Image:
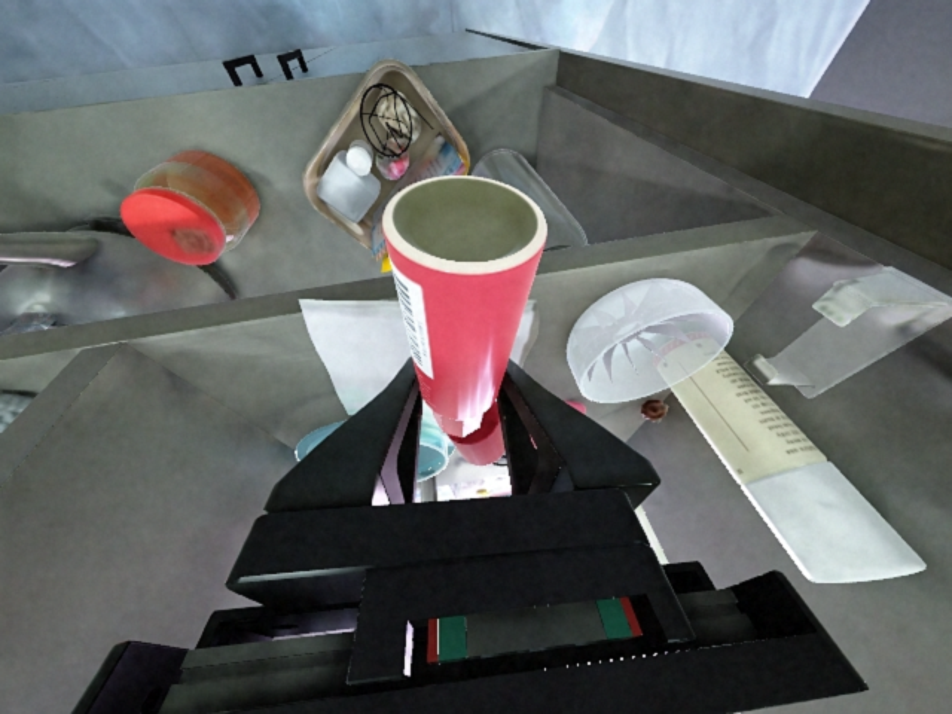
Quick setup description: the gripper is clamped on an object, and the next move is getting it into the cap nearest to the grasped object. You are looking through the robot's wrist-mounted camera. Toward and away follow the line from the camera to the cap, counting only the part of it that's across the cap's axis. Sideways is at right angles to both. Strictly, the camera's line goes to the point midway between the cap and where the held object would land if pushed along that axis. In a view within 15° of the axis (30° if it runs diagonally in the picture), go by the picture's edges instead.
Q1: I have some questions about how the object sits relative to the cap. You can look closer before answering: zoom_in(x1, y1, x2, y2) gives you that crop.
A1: zoom_in(310, 220, 550, 460)
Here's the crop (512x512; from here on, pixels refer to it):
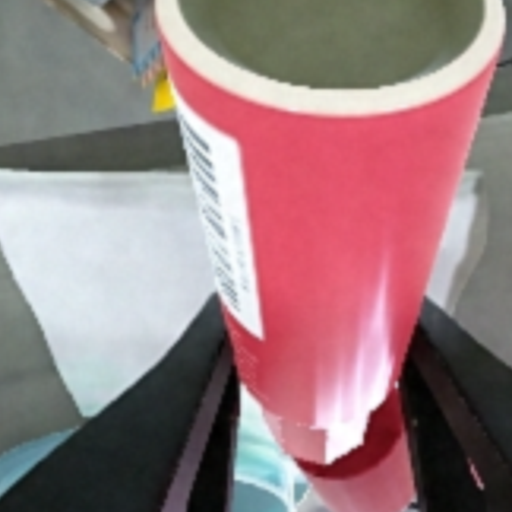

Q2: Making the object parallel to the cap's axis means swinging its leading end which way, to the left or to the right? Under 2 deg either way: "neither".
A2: right

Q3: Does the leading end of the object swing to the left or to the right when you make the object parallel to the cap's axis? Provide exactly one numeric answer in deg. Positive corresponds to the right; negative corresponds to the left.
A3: 11

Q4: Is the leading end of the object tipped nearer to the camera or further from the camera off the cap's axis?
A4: further

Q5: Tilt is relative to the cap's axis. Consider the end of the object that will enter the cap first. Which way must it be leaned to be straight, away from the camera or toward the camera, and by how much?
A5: Toward the camera, 14°

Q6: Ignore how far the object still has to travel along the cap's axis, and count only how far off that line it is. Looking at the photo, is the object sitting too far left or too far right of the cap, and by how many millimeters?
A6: Too far left, 5 mm

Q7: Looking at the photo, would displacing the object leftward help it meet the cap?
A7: No
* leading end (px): (317, 411)
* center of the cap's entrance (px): (342, 418)
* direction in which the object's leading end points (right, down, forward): [-0.06, 0.54, 0.84]
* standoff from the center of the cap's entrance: 5 mm
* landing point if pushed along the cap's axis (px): (322, 420)
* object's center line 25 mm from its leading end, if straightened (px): (290, 359)
